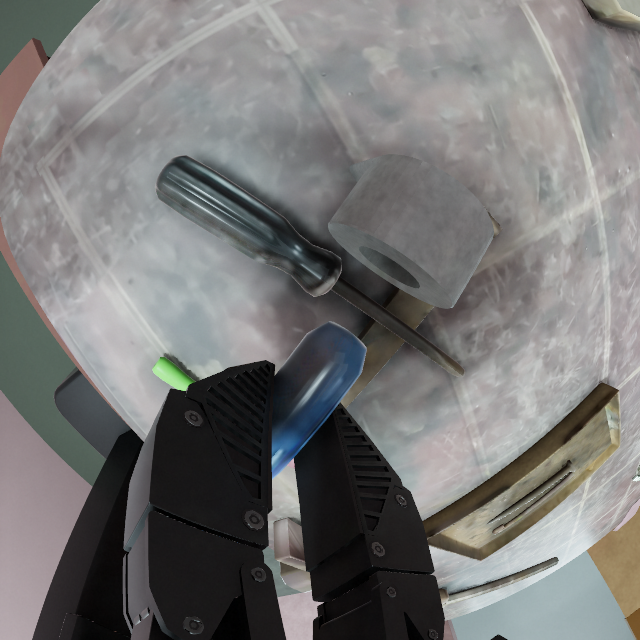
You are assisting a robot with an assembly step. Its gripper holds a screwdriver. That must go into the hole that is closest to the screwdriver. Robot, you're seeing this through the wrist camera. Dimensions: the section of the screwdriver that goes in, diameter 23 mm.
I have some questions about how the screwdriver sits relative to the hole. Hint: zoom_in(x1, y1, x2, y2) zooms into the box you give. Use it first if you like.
zoom_in(260, 170, 590, 500)
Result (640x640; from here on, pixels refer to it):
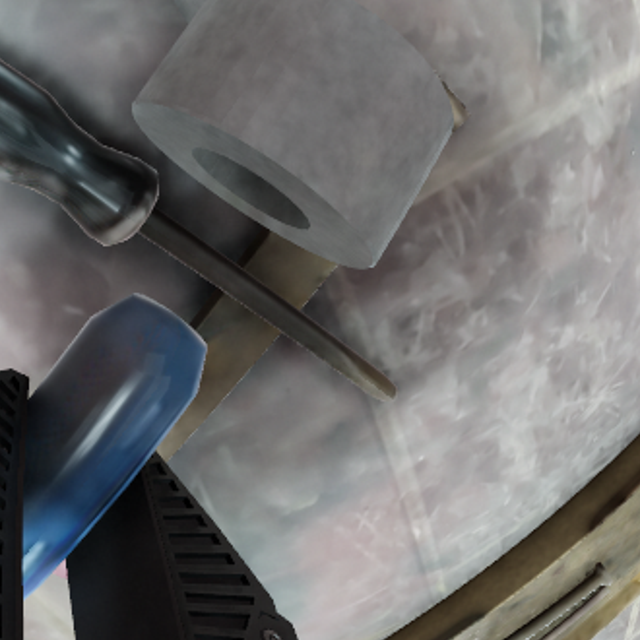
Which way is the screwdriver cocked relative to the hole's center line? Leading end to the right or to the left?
Right
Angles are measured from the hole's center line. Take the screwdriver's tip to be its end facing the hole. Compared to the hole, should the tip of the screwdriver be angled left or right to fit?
Left.
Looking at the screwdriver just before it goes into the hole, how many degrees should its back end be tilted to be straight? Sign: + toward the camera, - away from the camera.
+9°
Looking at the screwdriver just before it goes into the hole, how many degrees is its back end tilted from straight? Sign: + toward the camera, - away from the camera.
-9°
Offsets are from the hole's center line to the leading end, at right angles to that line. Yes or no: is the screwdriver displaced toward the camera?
Yes
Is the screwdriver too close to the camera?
Yes.
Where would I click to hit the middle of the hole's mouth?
(250, 189)
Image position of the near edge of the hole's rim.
(258, 175)
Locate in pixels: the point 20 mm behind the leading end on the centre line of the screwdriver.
(109, 400)
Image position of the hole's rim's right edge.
(309, 229)
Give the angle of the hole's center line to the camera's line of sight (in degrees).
78
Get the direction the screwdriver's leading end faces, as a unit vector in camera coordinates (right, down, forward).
[0.58, -0.79, -0.20]
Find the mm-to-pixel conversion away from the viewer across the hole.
1.1
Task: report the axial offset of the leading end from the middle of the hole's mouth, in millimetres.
26.0
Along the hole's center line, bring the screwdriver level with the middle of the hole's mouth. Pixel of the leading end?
(257, 190)
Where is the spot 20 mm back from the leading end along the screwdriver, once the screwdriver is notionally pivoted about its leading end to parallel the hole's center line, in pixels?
(111, 408)
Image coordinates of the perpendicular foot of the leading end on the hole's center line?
(170, 310)
